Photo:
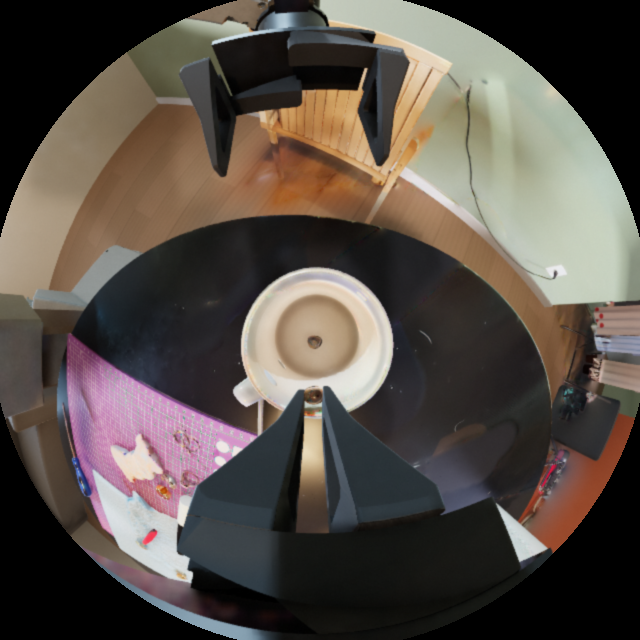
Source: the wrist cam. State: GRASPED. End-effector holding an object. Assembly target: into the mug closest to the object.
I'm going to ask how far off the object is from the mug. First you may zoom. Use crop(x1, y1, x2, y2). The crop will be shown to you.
crop(170, 230, 520, 580)
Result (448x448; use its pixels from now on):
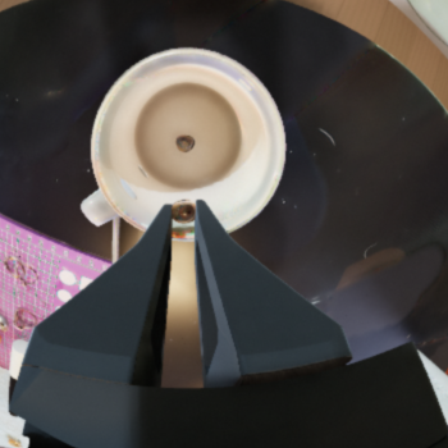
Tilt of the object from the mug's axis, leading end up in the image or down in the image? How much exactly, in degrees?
Hard to tell from this view: somewhere between 47° up and 6° down. A closer look or another angle would help.
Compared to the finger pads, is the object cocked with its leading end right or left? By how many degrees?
Hard to tell from this view: somewhere between 24° left and 28° right. A closer look or another angle would help.
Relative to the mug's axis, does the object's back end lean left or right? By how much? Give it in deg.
Unclear from this view: probably between 26° left and 26° right. A closer look or another angle would help.
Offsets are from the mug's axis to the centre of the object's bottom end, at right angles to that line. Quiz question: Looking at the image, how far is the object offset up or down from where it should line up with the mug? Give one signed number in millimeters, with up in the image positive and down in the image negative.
-23.0 mm
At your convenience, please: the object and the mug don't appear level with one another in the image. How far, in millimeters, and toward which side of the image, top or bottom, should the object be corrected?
Toward the top, 23.0 mm
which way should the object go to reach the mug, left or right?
right
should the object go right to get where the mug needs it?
yes
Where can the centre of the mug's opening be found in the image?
[186, 150]
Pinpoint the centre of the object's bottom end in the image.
[184, 210]
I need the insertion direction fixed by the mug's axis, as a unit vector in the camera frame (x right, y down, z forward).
[-0.03, 0.00, 1.00]
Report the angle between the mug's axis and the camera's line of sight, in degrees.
7°
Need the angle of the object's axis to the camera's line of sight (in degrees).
42°
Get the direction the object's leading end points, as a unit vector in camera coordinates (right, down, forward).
[-0.05, -0.40, 0.91]
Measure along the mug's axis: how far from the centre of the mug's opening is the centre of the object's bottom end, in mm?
Can't tell exactly from nearly end-on: roughly 1 to 13 mm. A look from the side would help.
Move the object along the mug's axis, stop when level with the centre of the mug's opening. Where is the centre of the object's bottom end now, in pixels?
[184, 207]
